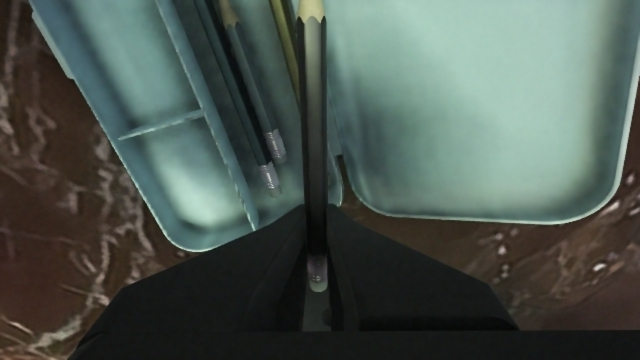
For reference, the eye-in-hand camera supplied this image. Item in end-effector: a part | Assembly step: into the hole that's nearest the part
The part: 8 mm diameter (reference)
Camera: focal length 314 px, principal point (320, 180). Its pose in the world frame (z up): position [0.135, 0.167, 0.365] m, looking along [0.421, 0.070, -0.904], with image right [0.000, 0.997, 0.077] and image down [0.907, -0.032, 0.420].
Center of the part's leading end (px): (318, 286)
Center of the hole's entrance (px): (333, 315)
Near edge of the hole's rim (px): (336, 325)
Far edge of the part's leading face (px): (316, 280)
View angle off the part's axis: 45°
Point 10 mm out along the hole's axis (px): (328, 298)
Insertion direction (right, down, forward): [0.22, 0.88, 0.43]
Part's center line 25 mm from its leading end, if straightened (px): (302, 235)
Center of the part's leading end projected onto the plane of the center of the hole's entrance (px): (329, 321)
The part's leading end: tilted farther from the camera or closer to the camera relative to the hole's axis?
Farther
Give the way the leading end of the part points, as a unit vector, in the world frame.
[1.00, 0.02, -0.03]
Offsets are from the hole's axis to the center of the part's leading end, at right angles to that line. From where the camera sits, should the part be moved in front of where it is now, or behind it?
behind
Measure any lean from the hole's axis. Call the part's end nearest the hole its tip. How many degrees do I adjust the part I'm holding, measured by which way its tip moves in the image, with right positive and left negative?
11°
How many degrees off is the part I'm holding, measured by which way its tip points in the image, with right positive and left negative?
-11°
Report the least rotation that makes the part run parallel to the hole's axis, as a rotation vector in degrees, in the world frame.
[0, -2, 12]
